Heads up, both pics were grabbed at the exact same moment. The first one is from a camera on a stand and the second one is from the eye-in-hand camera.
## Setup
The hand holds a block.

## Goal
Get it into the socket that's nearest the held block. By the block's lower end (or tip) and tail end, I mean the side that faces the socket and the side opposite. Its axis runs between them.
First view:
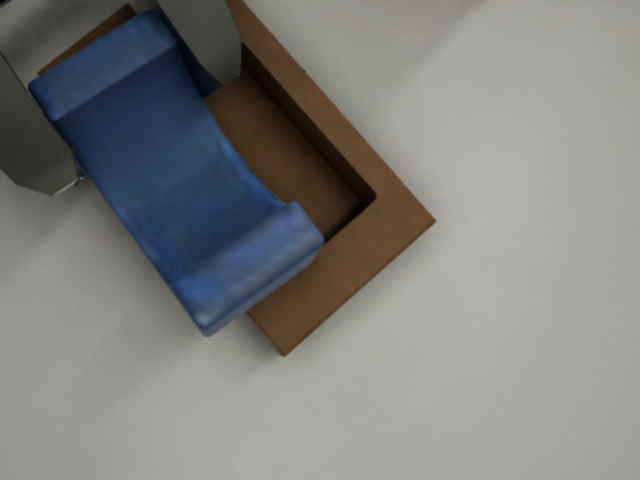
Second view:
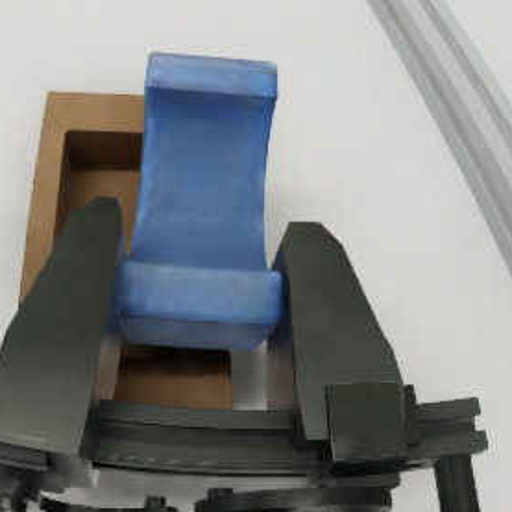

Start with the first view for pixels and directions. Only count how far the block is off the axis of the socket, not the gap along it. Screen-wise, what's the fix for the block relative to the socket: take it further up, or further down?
Take it further up on the screen.

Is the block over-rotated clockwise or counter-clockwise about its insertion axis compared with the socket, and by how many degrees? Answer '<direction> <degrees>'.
clockwise 5

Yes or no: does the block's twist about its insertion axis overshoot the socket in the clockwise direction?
Yes

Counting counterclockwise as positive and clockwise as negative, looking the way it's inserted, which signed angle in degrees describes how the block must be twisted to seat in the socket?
5°

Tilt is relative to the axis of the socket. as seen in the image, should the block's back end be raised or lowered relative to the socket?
it should be lowered.

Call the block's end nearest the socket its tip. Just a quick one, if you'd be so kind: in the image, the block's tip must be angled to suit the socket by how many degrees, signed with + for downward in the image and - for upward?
-3°

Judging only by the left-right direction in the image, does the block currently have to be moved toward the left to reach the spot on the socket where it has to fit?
No

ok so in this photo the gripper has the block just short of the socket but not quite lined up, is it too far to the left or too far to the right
too far to the left

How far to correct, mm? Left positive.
-14.3 mm
